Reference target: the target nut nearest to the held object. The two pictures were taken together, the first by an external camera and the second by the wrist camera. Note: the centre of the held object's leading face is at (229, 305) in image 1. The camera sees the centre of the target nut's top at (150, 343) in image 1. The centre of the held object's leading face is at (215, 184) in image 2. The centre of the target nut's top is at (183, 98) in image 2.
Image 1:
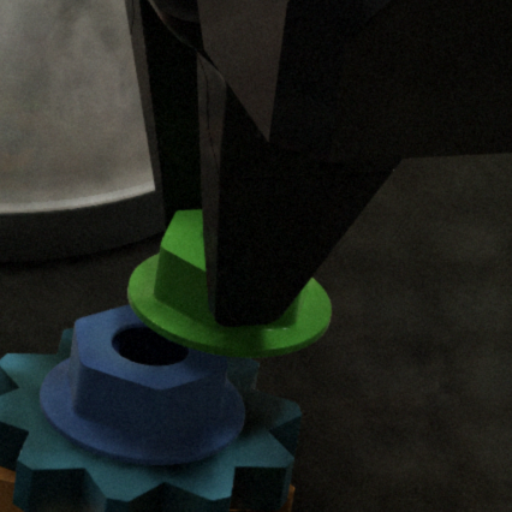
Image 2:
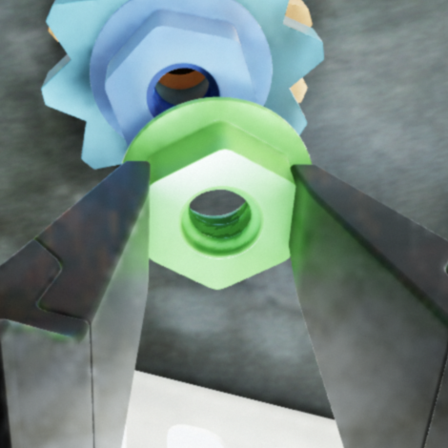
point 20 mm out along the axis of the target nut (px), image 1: (164, 236)
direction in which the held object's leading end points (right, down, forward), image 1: [-0.16, 0.88, 0.44]
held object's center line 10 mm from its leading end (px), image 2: (219, 215)
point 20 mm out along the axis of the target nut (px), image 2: (187, 153)
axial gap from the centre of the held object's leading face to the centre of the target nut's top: 2.7 mm
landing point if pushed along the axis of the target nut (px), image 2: (214, 176)
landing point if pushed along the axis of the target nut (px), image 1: (226, 319)
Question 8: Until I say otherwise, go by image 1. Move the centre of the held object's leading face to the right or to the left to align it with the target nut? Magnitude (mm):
left, 11.9 mm
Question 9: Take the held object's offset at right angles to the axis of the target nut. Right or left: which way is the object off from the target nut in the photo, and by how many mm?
Right, 11.9 mm
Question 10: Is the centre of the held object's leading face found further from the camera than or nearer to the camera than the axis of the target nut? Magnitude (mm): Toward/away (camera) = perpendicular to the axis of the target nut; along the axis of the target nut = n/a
further, 11.2 mm
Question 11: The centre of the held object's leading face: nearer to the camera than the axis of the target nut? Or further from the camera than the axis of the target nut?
further
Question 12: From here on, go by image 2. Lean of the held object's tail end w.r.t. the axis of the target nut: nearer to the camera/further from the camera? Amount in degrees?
0°
